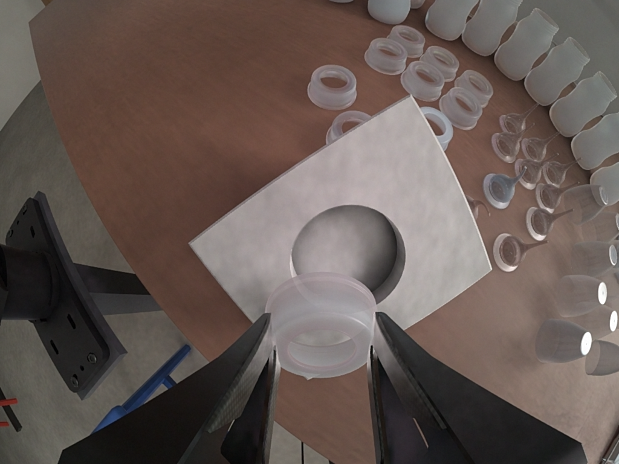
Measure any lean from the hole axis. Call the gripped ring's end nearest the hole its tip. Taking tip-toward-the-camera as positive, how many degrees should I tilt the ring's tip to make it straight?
-12 degrees

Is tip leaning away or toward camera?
toward

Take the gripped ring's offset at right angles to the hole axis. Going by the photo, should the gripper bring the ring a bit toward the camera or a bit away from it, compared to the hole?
A bit toward the camera, 17.2 mm.

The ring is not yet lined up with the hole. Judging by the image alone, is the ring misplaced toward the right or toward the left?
Toward the left

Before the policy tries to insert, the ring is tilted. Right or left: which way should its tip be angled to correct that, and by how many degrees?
Left, 4 degrees

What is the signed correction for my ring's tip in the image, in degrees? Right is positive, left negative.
-4°

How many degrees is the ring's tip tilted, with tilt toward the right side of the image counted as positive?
4°
